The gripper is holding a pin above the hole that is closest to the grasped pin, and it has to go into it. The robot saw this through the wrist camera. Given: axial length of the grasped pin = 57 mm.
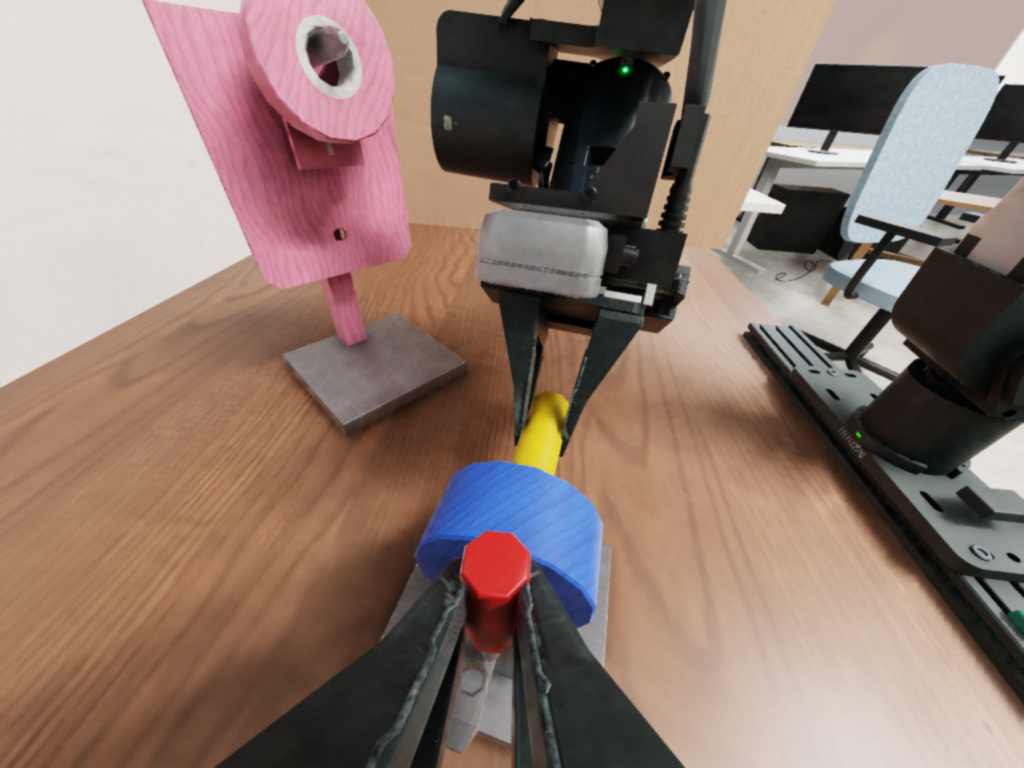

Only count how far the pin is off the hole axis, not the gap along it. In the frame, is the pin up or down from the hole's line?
It's up from the line in the frame.
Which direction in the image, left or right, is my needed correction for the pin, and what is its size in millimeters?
Left, 6 mm
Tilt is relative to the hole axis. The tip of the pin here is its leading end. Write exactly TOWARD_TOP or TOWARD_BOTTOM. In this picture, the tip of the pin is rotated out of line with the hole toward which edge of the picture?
TOWARD_BOTTOM
